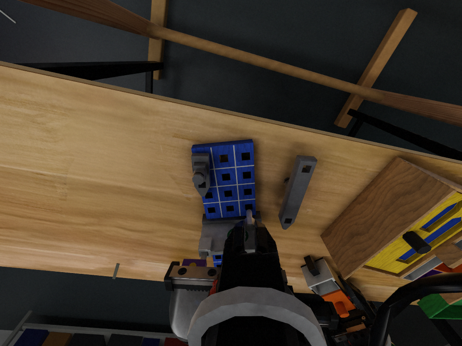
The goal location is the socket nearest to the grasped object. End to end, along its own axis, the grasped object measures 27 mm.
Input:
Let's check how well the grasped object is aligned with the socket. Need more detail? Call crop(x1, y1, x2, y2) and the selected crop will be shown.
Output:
crop(210, 170, 310, 270)
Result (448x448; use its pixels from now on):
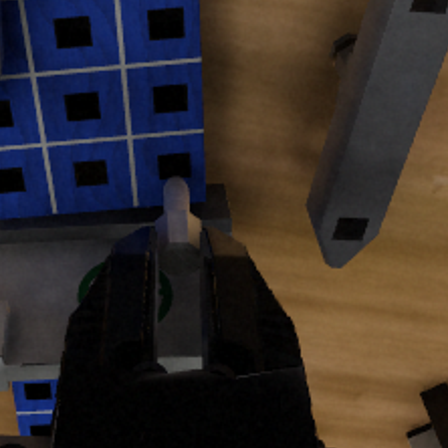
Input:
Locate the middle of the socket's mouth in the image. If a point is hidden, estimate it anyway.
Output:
(174, 166)
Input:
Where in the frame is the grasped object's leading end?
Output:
(175, 181)
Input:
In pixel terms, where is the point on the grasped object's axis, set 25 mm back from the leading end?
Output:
(179, 255)
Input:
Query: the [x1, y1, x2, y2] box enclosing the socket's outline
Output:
[158, 153, 190, 178]
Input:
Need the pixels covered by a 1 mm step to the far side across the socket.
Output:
2.9
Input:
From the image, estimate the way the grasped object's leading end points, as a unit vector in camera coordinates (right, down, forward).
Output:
[0.05, -0.53, 0.85]
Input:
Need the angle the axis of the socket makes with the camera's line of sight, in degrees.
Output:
42°
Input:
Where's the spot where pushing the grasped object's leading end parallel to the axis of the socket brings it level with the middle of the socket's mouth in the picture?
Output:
(174, 173)
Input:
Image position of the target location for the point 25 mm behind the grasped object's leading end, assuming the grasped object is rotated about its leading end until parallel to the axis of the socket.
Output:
(186, 254)
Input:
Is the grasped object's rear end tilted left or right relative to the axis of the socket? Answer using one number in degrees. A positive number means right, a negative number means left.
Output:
-4
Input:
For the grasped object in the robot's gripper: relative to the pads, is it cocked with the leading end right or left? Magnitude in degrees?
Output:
Left, 2°
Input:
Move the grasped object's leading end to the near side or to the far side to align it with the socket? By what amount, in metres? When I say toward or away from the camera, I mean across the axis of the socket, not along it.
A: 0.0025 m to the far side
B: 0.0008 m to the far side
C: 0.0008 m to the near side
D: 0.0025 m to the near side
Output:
D
